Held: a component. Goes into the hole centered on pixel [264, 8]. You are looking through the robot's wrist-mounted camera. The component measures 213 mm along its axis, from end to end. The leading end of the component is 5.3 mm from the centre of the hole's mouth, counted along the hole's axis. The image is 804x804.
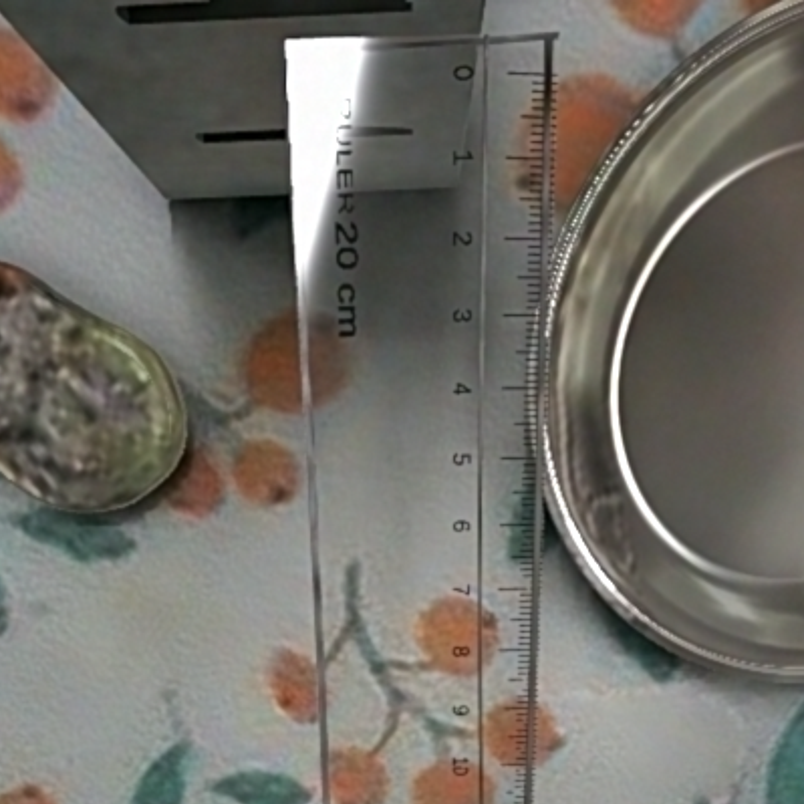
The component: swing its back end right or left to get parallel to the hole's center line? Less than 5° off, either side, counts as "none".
none
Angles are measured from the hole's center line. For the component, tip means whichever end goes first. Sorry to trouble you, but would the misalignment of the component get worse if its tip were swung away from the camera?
Yes
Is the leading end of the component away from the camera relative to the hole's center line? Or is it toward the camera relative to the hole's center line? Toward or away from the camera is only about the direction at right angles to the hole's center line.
Toward
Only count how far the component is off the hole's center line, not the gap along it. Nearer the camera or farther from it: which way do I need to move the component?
Farther from it.
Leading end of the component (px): (419, 34)
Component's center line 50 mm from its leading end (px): (424, 429)
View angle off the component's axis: 66.2°
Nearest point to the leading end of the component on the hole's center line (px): (267, 54)
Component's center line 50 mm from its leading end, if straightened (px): (426, 430)
